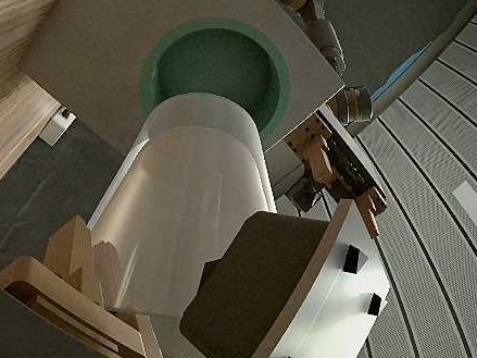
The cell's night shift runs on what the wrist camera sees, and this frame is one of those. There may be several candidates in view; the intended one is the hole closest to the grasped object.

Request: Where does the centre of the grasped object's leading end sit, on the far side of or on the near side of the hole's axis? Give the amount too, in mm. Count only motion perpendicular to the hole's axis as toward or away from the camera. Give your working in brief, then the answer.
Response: Leading end at [201, 135], hole at [215, 93]
Gap along the axis ≈ 9.5 mm
Pushed straight in, it lands at [201, 126]
Its miss has a component of 33.9 px to the far side
Scale that way ≈ 1.69 px/mm
Offset = 33.9 / 1.69 = 20.1 mm
Answer: far side, 20.1 mm

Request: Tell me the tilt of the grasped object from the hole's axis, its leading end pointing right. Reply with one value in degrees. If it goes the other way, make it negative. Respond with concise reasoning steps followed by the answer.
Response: Leading end at [201, 135]
50 mm back along its center line: [189, 217]
If it were straight, that would be at [197, 195]
The difference has a component of 8.1 px left
At about 2.38 px/mm, that's 8.1 / 2.38 = 3.4 mm
Its rear end leans asin(3.4 / 50) = 4° that way, so its leading end points right
Answer: 4

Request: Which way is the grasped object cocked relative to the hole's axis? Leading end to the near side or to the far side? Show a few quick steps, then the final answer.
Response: Leading end at [201, 135]
50 mm back along its center line: [189, 217]
If it were straight, that would be at [197, 195]
The difference has a component of 25.8 px to the far side
At about 1.79 px/mm, that's 25.8 / 1.79 = 14.4 mm
Its rear end leans asin(14.4 / 50) = 17° that way, so its leading end points to the near side
Answer: near side

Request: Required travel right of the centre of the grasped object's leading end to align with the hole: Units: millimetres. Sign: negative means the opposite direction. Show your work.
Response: Leading end at [201, 135], hole at [215, 93]
Gap along the axis ≈ 9.5 mm
Pushed straight in, it lands at [201, 126]
Its miss has a component of 13.2 px left
Scale that way ≈ 1.85 px/mm
Offset = 13.2 / 1.85 = 7.1 mm
Answer: 7.1
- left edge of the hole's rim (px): [150, 92]
